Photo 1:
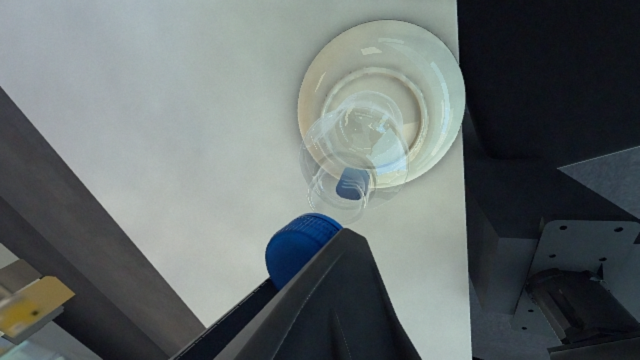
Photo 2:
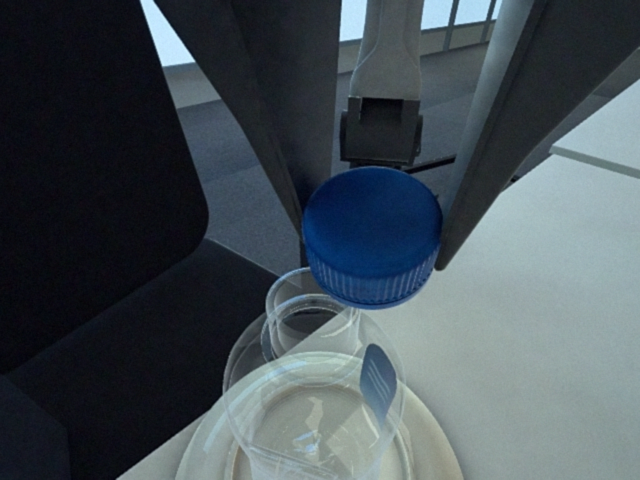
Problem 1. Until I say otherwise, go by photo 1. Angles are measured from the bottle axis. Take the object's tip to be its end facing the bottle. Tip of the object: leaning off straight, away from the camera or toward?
Away
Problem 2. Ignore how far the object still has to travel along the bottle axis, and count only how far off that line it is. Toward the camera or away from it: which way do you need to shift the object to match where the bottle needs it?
Toward
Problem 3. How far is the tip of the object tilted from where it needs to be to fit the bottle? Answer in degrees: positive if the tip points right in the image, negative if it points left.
+15°
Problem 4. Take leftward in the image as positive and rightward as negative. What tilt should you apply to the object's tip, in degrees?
15°
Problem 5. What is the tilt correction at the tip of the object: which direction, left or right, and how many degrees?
Left, 15°
